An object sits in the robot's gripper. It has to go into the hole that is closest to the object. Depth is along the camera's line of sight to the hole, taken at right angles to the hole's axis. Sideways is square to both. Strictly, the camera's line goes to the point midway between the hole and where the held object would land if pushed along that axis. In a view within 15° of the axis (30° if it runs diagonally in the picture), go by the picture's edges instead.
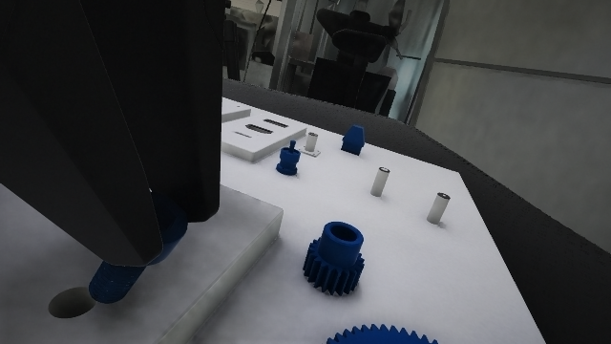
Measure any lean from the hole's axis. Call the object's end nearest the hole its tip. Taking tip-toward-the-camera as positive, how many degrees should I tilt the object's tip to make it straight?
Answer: 21 degrees
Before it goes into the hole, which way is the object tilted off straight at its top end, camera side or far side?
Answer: Camera side
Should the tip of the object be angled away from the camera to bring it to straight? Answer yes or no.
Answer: no
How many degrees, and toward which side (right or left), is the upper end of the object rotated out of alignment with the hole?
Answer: 15° to the right
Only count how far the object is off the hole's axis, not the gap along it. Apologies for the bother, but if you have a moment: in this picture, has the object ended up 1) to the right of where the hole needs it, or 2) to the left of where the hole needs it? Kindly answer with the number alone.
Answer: 1
